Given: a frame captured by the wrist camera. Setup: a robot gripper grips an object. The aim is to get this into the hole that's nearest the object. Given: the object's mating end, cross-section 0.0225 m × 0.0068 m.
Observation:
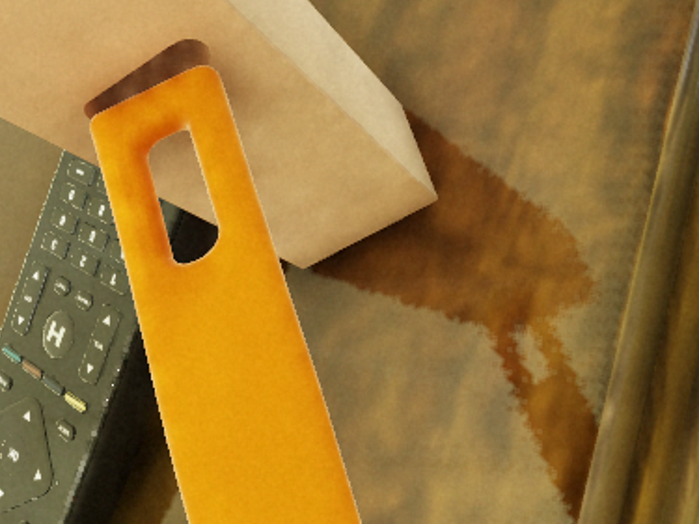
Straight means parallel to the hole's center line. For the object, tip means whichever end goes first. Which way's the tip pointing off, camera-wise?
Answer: Away from the camera.
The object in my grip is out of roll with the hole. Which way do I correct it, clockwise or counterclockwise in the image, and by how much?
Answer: Counterclockwise, by 13°.
